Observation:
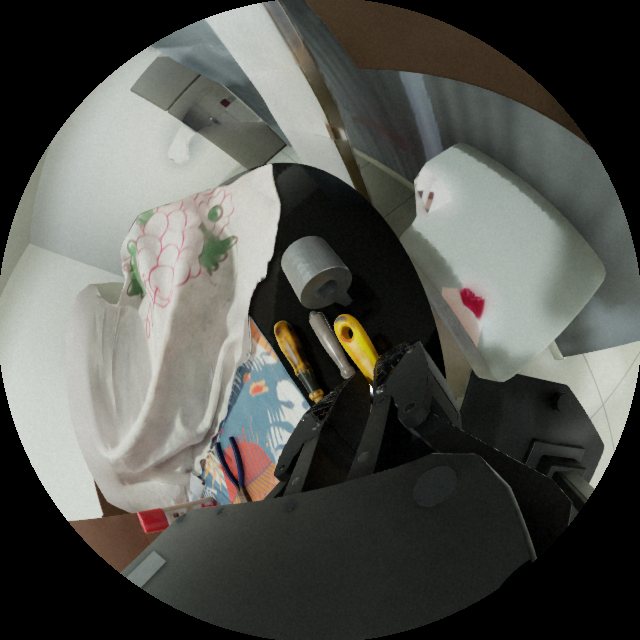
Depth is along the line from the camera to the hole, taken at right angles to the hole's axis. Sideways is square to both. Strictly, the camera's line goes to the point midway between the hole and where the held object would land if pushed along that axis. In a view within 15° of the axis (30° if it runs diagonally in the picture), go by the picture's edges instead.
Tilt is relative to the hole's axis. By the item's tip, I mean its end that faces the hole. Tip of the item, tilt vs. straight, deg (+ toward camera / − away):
4°
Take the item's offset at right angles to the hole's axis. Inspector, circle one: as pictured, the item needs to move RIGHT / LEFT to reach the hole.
Right
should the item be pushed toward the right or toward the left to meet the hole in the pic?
toward the right
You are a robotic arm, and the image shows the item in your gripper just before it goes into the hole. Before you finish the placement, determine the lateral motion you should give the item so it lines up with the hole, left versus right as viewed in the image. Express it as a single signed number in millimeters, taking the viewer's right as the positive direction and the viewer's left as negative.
+3.3 mm
